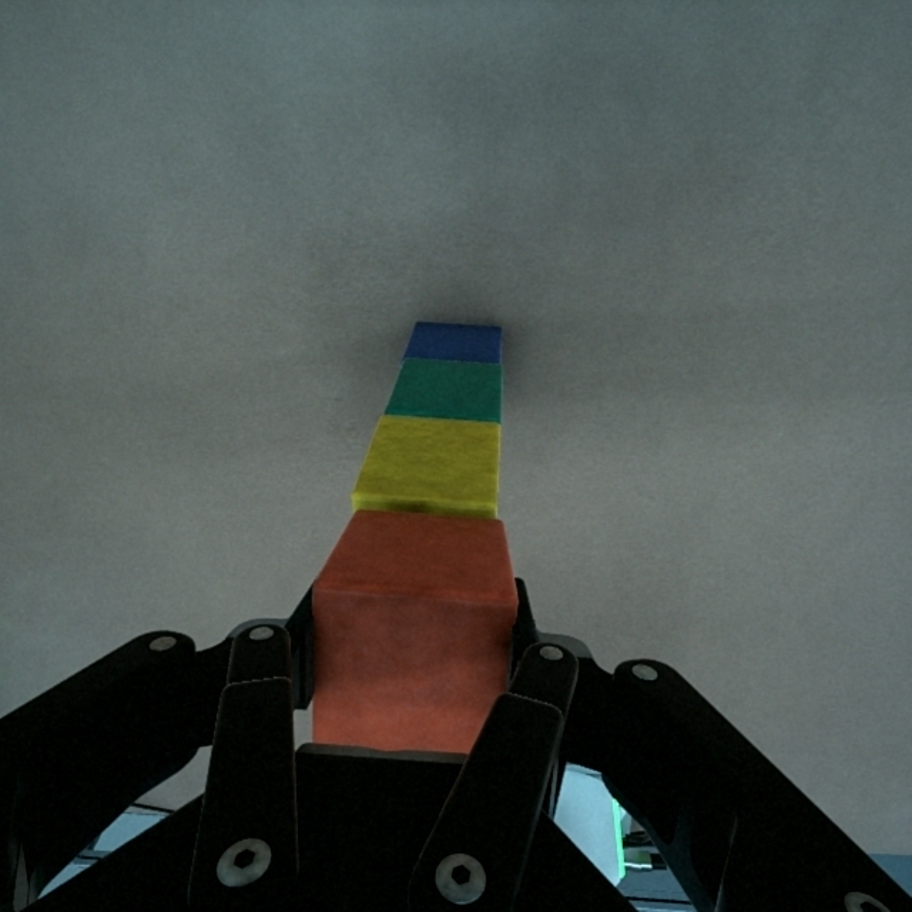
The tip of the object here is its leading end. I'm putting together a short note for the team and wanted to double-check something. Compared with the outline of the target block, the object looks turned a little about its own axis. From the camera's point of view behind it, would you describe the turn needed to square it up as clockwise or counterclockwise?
Counterclockwise
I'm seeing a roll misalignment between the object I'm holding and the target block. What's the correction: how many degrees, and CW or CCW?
1.8° CCW
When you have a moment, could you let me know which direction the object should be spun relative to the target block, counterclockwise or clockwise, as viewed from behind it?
Counterclockwise
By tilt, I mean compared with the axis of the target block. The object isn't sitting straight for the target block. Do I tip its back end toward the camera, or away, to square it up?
Away
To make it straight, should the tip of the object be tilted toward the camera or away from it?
The tip should be tilted 23.5° toward the camera.
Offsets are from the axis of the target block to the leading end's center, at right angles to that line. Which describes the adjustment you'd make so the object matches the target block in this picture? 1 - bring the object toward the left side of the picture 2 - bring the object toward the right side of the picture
1
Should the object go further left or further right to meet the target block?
left
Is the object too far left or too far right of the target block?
right
